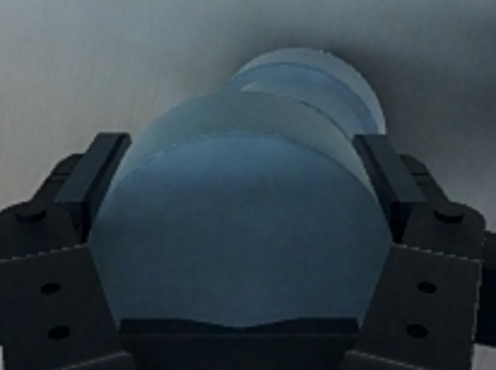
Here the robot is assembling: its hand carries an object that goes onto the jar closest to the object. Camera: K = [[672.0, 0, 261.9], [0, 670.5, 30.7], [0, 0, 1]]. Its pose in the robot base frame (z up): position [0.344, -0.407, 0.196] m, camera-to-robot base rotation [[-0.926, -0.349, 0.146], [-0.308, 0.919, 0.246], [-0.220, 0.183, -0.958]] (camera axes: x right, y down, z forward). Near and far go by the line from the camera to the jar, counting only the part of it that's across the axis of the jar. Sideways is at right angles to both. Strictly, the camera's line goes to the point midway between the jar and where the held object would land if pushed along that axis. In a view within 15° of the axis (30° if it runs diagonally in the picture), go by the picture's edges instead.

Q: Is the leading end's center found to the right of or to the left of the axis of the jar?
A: left
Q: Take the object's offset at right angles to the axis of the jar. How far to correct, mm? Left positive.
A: -2.7 mm
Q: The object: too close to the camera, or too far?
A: Too close
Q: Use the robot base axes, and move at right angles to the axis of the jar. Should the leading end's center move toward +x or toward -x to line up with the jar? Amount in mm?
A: 2.0 mm -x
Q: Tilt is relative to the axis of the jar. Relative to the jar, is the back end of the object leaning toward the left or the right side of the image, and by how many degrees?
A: Toward the right side, 13 degrees
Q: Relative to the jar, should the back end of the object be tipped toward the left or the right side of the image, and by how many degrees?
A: Toward the left side, 13 degrees
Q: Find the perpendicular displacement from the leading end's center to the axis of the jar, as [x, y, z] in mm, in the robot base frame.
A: [-2.0, 5.3, 0.0]
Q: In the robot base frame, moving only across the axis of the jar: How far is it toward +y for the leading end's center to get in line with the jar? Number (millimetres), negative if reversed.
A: +5.3
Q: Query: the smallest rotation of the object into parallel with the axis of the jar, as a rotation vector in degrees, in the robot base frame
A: [-3, 14, 0]
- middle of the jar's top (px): (274, 178)
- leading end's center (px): (241, 215)
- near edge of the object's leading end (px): (299, 101)
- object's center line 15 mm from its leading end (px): (241, 255)
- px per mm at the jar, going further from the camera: 3.7
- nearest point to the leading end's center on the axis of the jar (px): (242, 241)
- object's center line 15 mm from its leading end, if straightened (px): (220, 252)
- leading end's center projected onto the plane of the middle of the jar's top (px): (273, 157)
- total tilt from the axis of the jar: 14°
